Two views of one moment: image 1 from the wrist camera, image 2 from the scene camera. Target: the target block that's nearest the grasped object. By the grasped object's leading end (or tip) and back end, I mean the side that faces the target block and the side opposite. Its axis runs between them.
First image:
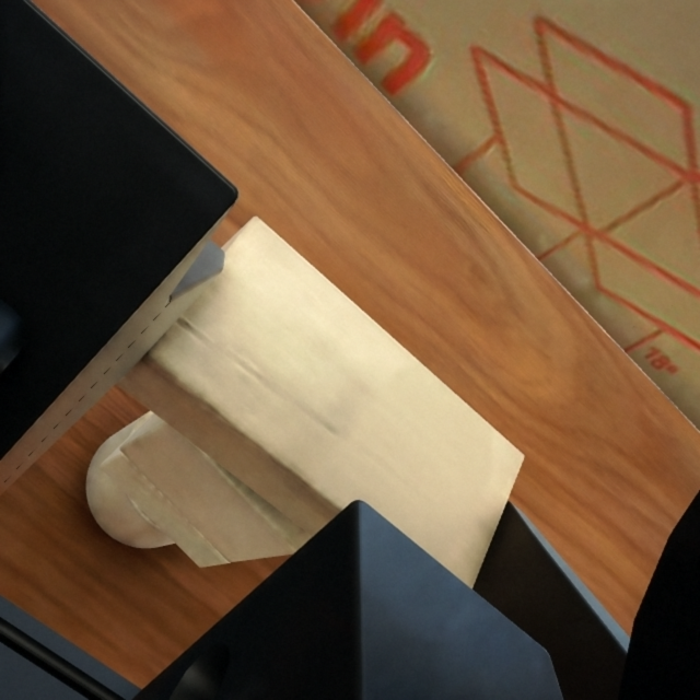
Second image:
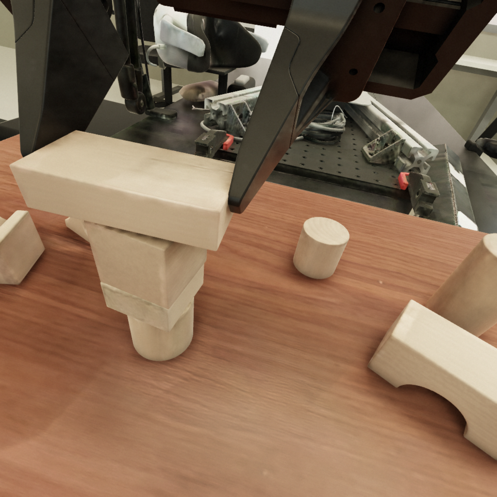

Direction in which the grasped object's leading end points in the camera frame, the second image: [-0.12, 0.74, 0.66]
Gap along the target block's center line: 2.3 mm
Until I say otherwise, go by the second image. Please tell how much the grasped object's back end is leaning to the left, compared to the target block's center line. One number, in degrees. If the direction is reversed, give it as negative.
1
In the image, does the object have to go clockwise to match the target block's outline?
Yes.
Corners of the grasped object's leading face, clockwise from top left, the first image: [217, 250], [471, 470], [409, 613], [112, 382]
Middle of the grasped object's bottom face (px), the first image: [313, 431]
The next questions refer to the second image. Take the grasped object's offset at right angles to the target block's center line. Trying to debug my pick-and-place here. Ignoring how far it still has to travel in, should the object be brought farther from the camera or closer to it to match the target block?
Closer
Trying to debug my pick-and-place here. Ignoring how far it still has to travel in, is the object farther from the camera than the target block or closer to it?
Farther
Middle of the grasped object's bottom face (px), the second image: [142, 204]
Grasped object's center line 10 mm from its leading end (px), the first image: [345, 418]
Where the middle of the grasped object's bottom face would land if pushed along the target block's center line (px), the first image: [306, 434]
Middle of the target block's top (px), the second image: [151, 211]
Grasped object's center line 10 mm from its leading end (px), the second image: [138, 177]
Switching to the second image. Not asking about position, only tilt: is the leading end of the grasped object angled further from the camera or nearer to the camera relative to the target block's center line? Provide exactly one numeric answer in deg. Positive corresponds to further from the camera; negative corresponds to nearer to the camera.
1
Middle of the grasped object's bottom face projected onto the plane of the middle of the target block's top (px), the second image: [143, 209]
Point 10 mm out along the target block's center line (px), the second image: [148, 185]
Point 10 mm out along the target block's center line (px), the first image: [323, 411]
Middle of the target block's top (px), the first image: [292, 424]
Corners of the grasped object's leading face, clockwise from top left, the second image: [26, 207], [85, 167], [239, 201], [216, 252]
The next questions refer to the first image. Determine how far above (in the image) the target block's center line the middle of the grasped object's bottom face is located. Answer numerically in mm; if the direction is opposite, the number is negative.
-2.4
